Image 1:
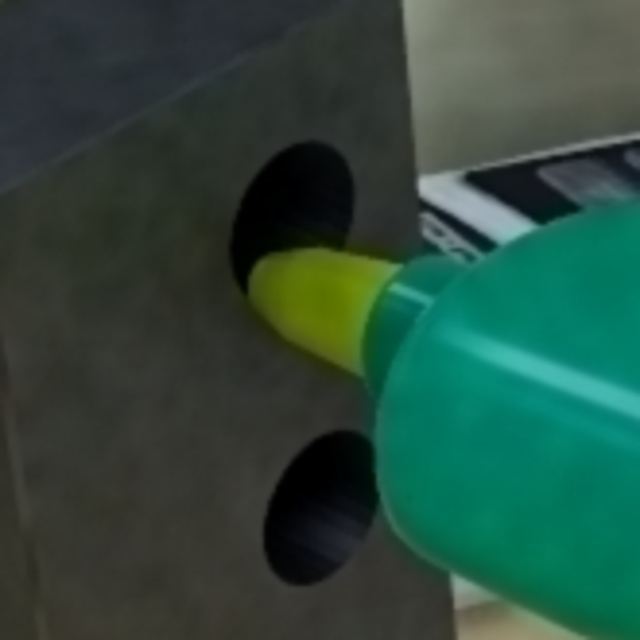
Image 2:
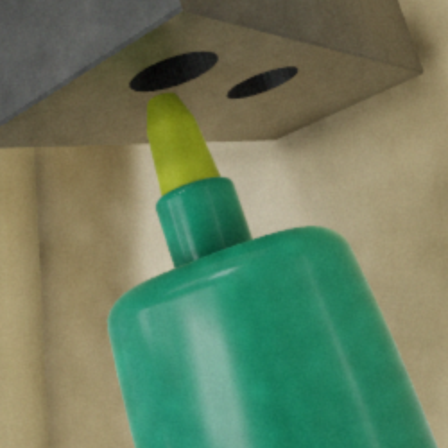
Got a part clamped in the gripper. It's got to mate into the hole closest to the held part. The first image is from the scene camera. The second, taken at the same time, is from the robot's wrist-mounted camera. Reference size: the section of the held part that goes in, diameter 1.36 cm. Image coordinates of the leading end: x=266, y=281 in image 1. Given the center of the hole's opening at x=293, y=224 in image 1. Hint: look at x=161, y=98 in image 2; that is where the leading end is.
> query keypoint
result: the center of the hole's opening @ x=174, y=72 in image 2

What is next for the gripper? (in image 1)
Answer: Swing the part's rear end 4 degrees toward the bottom of the picture, pivoting on its leading end. Move the part 5 mm toward the top of the picture and 2 mm further from the camera. Then push it straight in.
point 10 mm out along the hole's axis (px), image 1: x=376, y=260
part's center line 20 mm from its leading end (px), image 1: x=440, y=341
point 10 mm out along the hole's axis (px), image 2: x=193, y=130
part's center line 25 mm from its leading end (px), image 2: x=208, y=238
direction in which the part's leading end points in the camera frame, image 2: [-0.32, -0.94, 0.14]
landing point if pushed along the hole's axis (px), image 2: x=158, y=87
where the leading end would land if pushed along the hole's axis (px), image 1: x=250, y=273
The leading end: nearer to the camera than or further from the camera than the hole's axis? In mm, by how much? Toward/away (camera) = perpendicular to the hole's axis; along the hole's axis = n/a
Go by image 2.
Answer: 5 mm further
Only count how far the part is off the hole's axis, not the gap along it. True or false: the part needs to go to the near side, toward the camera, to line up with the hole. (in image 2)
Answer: True
